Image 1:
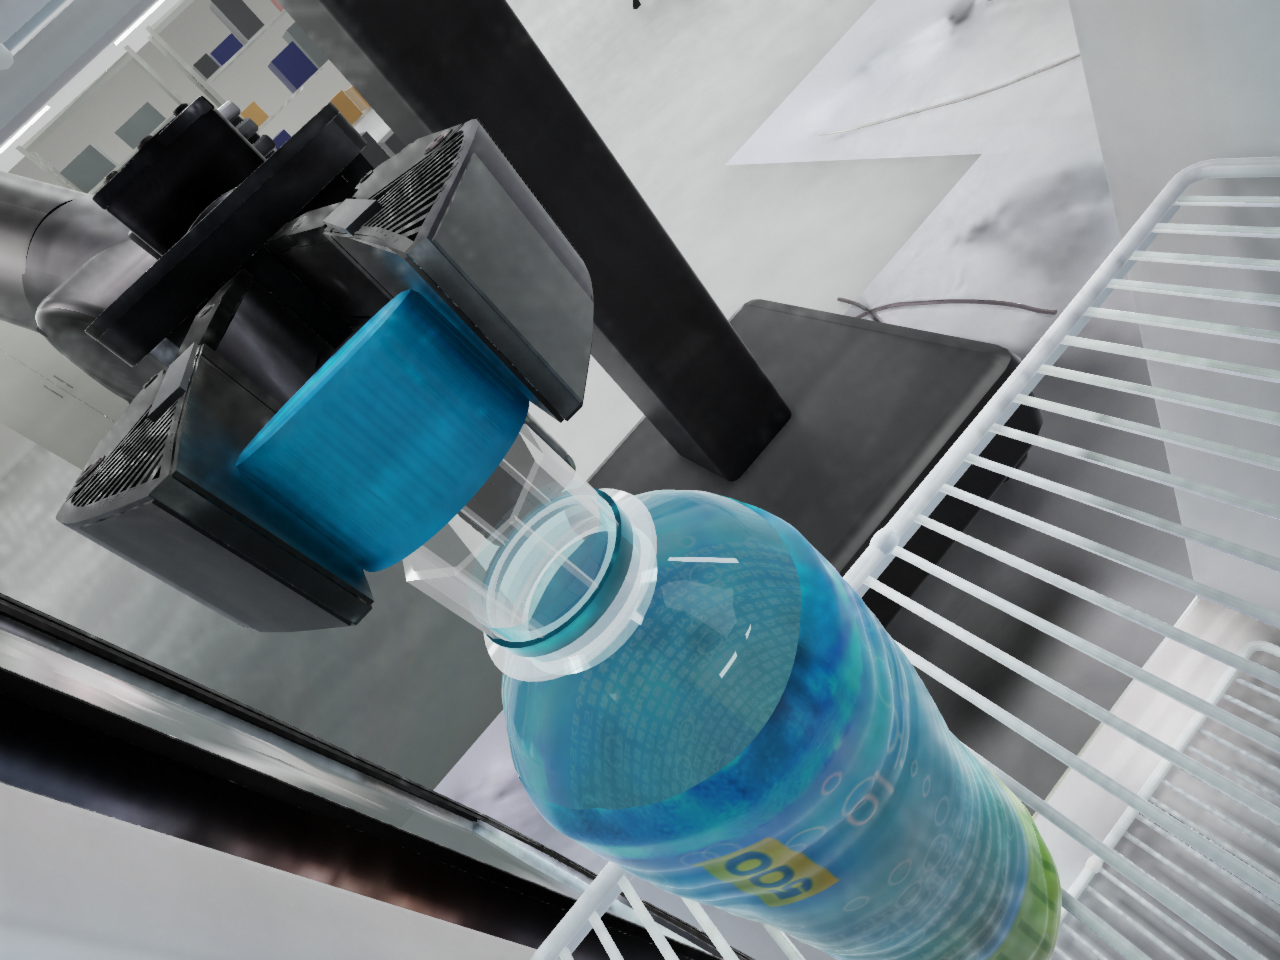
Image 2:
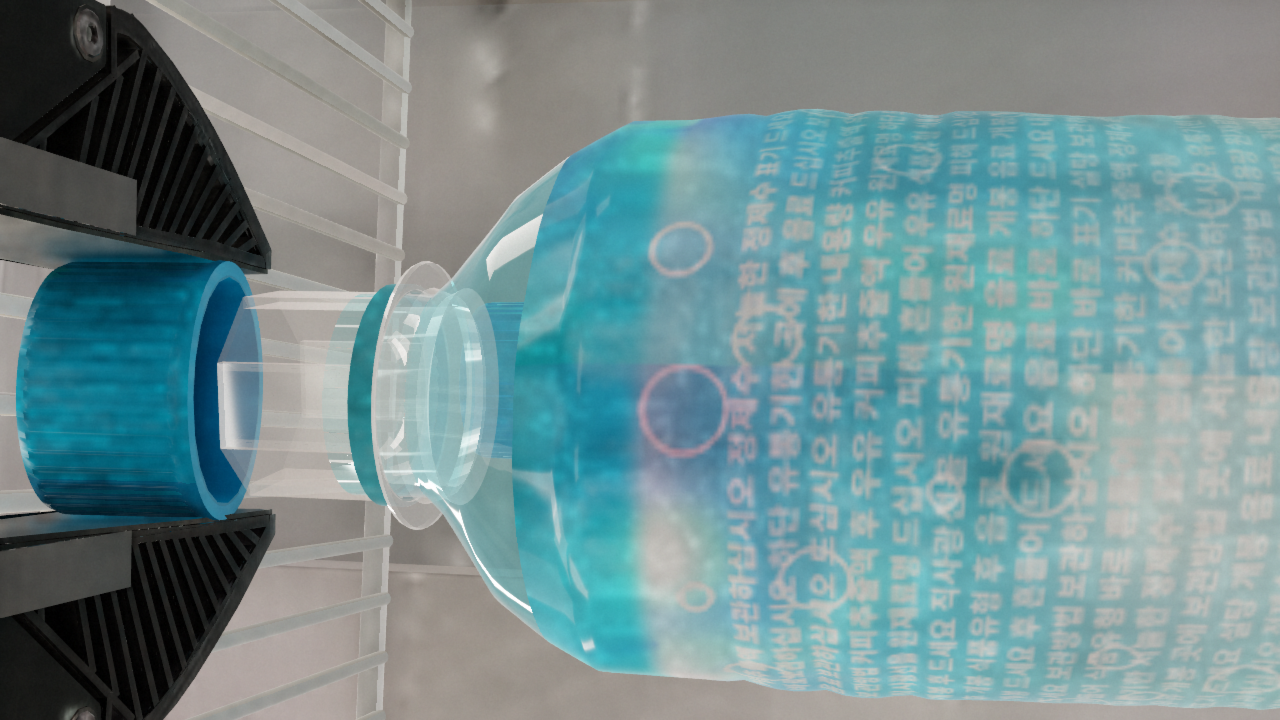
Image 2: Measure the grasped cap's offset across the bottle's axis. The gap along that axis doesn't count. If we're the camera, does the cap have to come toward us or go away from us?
away from us

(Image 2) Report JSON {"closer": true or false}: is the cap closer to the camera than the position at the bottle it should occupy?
{"closer": true}

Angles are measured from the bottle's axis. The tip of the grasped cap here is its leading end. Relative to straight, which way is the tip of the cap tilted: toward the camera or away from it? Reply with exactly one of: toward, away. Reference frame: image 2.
away

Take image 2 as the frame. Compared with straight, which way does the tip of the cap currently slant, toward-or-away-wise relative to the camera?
Away from the camera

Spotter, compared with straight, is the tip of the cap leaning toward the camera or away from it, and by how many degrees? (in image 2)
Away from the camera, 11.1°
